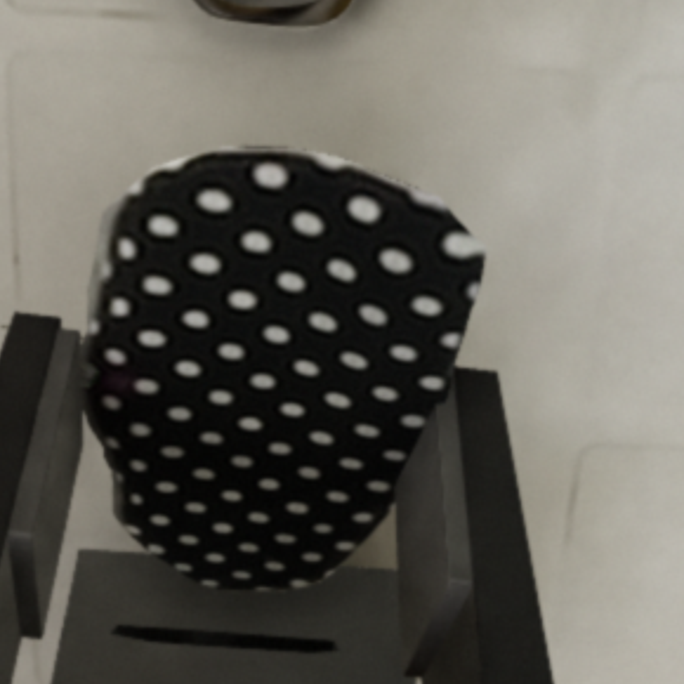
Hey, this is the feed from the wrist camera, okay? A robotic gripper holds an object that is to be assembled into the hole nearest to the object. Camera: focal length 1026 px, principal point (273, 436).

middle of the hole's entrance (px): (224, 639)
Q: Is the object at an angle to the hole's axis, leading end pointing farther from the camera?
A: yes
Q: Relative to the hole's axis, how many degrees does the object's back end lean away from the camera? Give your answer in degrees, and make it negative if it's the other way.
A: -7
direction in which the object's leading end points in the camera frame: [-0.11, 0.55, 0.83]
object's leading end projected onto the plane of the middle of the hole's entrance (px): (231, 613)
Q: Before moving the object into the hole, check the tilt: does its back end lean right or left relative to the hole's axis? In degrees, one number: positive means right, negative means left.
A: 4
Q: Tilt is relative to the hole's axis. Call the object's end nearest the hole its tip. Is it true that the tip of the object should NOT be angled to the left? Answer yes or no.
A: yes
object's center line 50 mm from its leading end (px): (254, 455)
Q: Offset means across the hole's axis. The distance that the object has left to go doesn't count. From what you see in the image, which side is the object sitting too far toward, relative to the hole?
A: The right
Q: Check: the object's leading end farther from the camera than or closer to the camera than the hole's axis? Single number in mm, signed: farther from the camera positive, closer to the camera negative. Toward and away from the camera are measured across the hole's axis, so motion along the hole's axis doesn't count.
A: 6
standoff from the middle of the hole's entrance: 10 mm
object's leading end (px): (231, 587)
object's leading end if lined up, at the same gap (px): (224, 614)
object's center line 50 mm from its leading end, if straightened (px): (233, 426)
